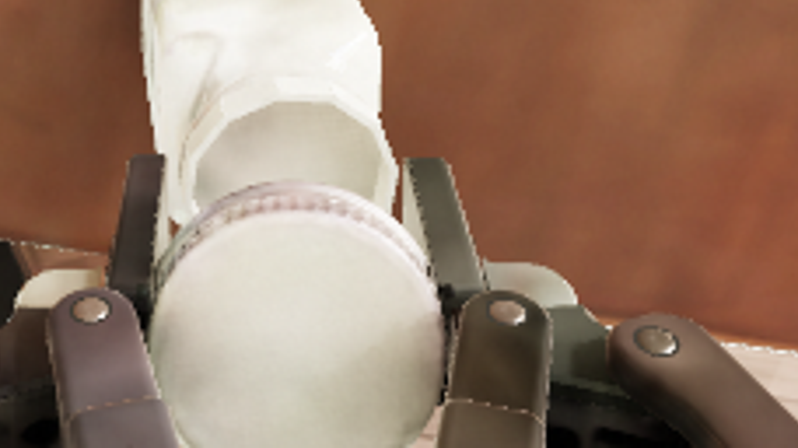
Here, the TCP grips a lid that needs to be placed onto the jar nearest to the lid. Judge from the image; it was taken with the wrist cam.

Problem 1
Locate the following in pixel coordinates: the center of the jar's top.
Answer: (291,189)
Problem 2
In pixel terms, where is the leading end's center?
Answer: (292,325)
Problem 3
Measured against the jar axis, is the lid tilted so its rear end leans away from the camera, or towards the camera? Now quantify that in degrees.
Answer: Towards, 15 degrees
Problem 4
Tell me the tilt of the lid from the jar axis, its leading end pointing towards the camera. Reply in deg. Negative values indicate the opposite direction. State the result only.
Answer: -15
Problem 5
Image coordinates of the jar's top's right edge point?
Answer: (395,159)
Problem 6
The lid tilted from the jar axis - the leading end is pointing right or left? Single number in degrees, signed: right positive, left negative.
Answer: 2
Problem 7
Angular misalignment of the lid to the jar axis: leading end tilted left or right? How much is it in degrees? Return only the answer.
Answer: Right, 2 degrees
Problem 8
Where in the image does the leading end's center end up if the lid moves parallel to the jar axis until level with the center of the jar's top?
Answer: (258,195)
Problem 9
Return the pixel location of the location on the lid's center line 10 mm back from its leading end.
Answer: (296,354)
